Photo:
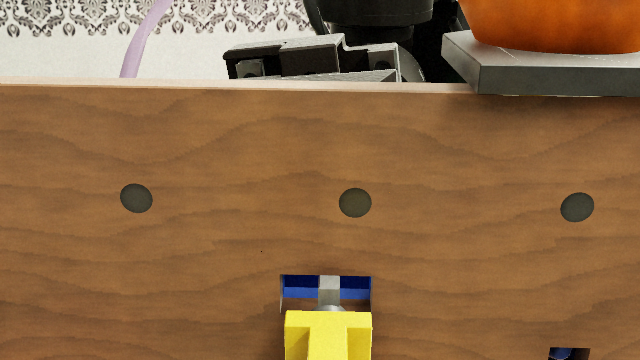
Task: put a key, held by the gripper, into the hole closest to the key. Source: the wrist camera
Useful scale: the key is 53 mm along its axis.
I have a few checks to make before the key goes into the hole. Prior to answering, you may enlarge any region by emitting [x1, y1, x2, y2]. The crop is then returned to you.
[240, 200, 400, 360]
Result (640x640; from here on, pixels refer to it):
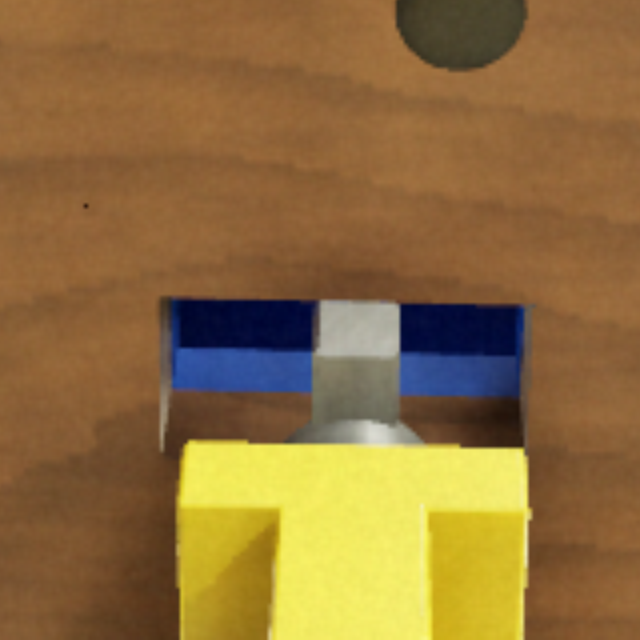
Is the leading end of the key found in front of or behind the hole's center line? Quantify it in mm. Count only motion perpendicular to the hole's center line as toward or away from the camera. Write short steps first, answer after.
Leading end at [355, 430], hole at [344, 382]
Gap along the axis ≈ 1.0 mm
Pushed straight in, it lands at [355, 419]
Its miss has a component of 36.6 px away from the viewer
Scale that way ≈ 17.35 px/mm
Offset = 36.6 / 17.35 = 2.1 mm
=> Behind, 2.1 mm
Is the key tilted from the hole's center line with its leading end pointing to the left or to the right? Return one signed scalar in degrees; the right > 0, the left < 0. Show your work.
Leading end at [355, 430]
10 mm back along its center line: [352, 577]
If it were straight, that would be at [352, 559]
The difference has a component of 1.0 px to the right
At about 22.26 px/mm, that's 1.0 / 22.26 = 0.0 mm
Its back end leans asin(0.0 / 10) = 0° that way
=> 0
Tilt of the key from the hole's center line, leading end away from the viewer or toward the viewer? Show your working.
Leading end at [355, 430]
10 mm back along its center line: [352, 577]
If it were straight, that would be at [352, 559]
The difference has a component of 18.2 px away from the viewer
At about 18.24 px/mm, that's 18.2 / 18.24 = 1.0 mm
Its back end leans asin(1.0 / 10) = 6° that way, so its leading end points toward the viewer
=> Toward
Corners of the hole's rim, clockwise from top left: [159, 299], [532, 307], [524, 462], [162, 454]
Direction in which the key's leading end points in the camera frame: [0.02, -0.48, 0.88]
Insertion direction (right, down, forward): [0.03, -0.39, 0.92]
